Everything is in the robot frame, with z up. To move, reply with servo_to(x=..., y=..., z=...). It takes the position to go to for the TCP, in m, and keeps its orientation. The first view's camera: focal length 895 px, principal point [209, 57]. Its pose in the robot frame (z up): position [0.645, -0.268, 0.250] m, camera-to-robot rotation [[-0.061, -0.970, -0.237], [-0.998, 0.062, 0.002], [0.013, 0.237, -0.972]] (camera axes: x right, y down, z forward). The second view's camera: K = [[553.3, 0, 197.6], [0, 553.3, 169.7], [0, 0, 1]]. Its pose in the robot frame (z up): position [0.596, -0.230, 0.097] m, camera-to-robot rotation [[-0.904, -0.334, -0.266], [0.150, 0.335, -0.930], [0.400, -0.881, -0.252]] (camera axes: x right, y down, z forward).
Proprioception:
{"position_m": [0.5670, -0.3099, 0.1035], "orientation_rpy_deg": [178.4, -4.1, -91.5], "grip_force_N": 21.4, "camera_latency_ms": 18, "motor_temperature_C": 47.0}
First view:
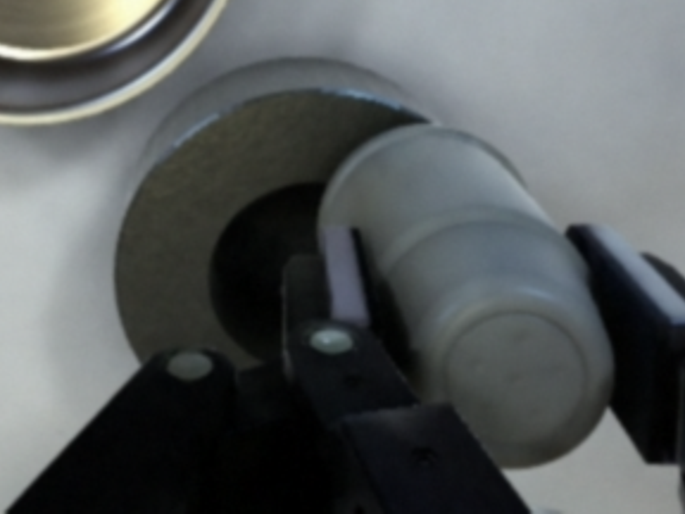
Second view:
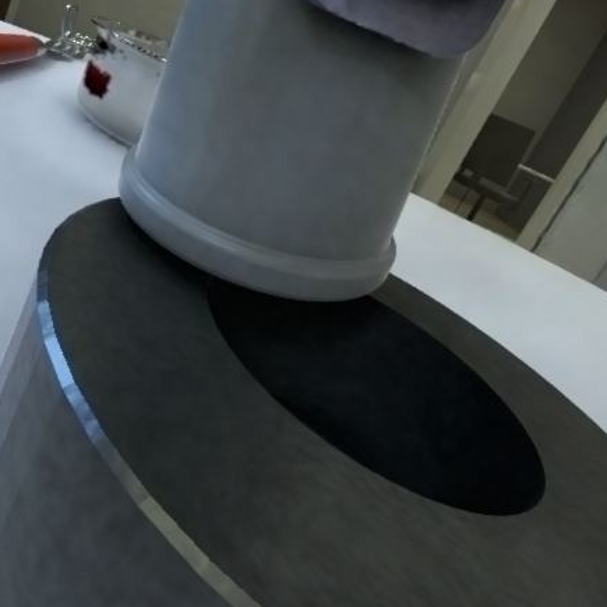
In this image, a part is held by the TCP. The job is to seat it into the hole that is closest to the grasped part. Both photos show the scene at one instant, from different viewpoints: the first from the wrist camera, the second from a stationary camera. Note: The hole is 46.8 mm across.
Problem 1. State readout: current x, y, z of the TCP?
[0.5670, -0.3099, 0.1035]
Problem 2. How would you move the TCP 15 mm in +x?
servo_to(x=0.5820, y=-0.3099, z=0.1035)
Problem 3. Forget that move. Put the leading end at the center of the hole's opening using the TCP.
servo_to(x=0.5538, y=-0.2857, z=0.0988)
